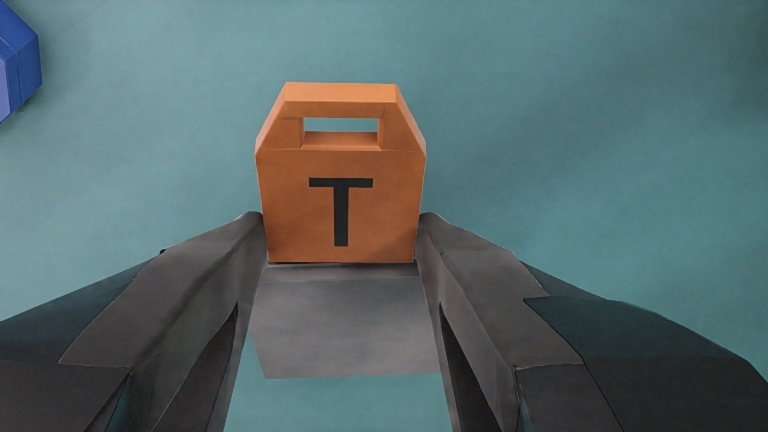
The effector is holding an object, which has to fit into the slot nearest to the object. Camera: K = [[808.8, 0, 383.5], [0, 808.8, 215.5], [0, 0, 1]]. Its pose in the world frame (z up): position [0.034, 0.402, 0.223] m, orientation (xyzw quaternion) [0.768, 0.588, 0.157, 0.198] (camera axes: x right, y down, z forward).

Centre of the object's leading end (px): x=341, y=254
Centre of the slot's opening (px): x=342, y=251
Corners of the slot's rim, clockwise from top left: x=269, y=242, x=414, y=237, x=416, y=260, x=268, y=264
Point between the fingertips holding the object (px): x=341, y=228
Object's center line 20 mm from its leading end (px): x=341, y=196
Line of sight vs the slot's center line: 35°
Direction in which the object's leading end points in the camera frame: [-0.04, 0.59, 0.81]
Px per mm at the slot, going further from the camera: 3.8
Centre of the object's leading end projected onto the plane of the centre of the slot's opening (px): x=342, y=260
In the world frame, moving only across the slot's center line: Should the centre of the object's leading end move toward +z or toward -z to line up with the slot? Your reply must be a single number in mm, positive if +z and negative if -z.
-2
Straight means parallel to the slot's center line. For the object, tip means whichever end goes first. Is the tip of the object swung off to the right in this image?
No.
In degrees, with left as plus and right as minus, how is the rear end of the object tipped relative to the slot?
-4°
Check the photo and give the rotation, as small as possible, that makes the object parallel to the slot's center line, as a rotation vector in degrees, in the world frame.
[1, -1, 4]
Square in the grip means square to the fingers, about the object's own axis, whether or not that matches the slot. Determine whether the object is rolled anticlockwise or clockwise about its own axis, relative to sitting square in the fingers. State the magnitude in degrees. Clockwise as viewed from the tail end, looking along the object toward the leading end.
0°
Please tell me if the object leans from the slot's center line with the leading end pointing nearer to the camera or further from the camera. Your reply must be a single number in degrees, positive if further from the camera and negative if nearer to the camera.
1
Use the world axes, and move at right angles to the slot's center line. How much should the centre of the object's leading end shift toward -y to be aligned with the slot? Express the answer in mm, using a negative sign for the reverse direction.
0
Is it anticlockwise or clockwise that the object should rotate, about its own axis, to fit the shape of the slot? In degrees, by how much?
0°
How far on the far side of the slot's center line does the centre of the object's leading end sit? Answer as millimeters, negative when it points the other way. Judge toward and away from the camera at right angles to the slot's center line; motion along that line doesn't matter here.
-2
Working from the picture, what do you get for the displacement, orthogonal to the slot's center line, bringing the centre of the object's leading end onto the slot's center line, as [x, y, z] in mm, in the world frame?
[-0.9, 0.2, -2.2]
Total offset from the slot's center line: 2 mm
